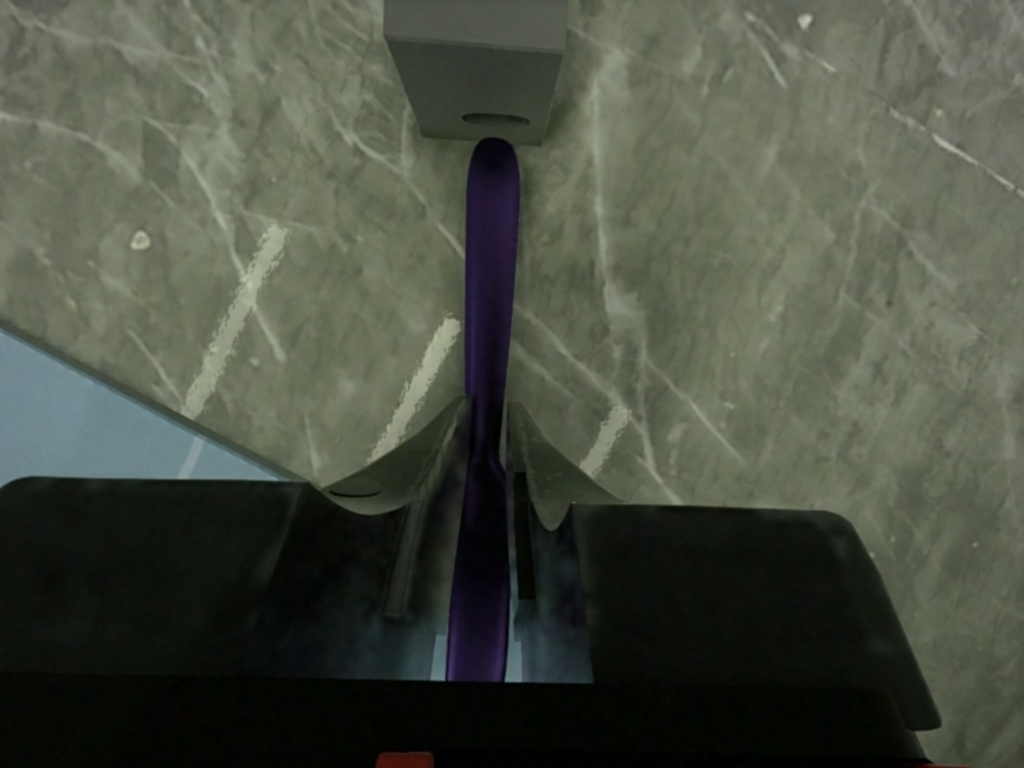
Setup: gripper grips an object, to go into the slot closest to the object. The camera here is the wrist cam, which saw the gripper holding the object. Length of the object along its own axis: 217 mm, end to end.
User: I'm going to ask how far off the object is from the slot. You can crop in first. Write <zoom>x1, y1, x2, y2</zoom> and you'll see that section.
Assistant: <zoom>390, 70, 640, 320</zoom>
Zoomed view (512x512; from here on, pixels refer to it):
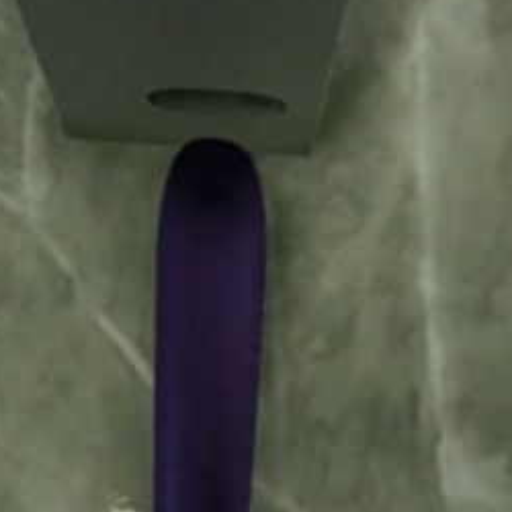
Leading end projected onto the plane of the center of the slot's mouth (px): [217, 90]
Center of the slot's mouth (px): [217, 103]
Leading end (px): [214, 140]
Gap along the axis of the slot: 7.5 mm
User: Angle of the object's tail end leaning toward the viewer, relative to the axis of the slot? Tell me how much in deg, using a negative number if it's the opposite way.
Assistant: 7.9
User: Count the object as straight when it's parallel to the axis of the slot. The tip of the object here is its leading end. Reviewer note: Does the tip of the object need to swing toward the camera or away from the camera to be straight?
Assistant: The tip needs to swing 7.9° toward the camera.
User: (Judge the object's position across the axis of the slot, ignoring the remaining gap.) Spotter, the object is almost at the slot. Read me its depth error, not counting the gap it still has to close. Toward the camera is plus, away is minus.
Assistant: +4.5 mm
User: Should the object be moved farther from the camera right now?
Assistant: Yes
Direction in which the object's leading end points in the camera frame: [0.04, -1.00, 0.03]
